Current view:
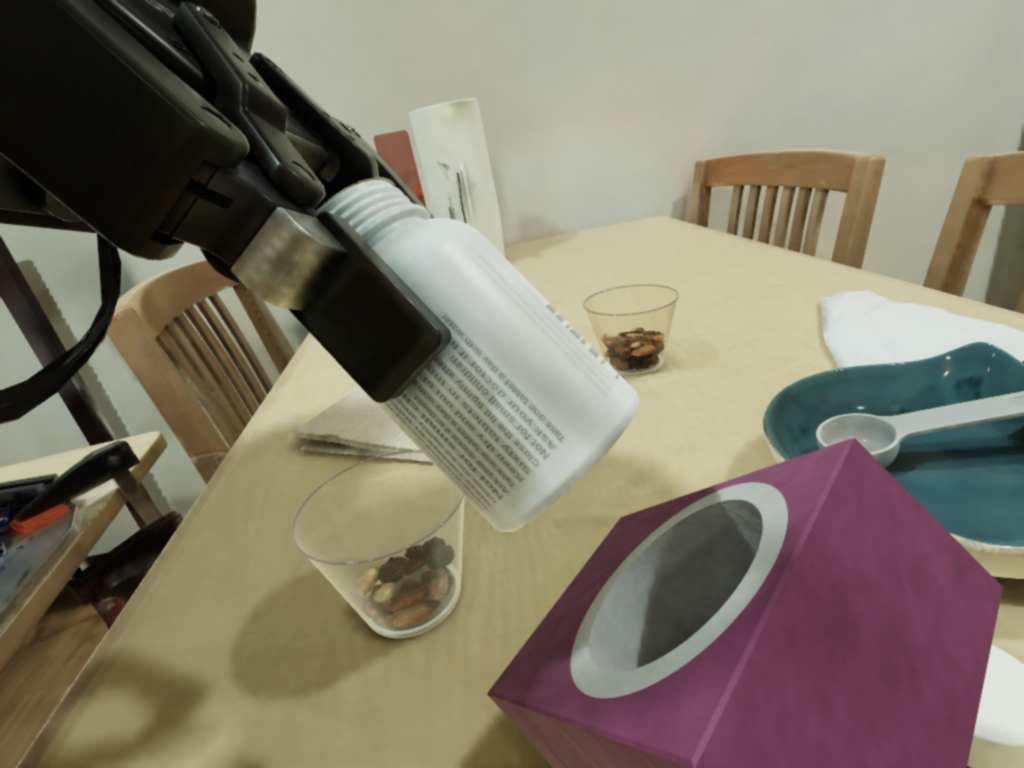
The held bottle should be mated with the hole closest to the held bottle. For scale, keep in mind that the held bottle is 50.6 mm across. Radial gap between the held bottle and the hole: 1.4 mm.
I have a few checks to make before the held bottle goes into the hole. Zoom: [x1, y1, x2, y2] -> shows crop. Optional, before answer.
[340, 258, 850, 768]
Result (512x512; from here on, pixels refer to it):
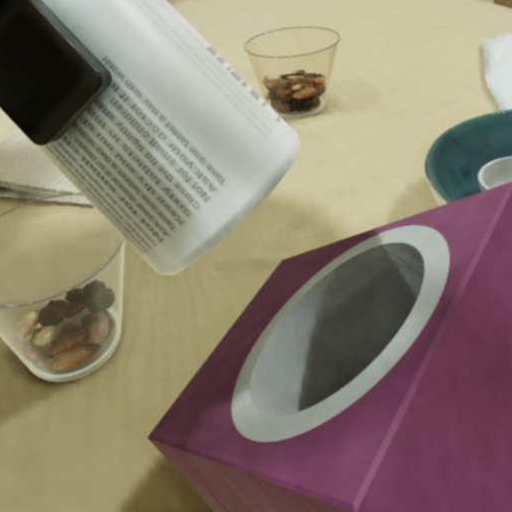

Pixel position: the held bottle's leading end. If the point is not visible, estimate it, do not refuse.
(233, 209)

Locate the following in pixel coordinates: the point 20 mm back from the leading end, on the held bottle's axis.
(180, 154)

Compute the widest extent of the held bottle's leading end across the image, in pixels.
191

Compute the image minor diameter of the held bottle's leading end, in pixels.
30

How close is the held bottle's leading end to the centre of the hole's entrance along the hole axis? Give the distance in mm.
34.4 mm

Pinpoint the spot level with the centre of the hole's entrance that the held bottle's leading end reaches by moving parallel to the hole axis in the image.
(326, 307)

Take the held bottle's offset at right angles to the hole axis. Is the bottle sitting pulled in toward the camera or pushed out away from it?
Pushed out away from the camera, 8.0 mm.

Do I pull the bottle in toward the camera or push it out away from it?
Pull it in toward the camera, 8.0 mm.

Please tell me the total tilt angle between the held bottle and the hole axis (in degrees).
1
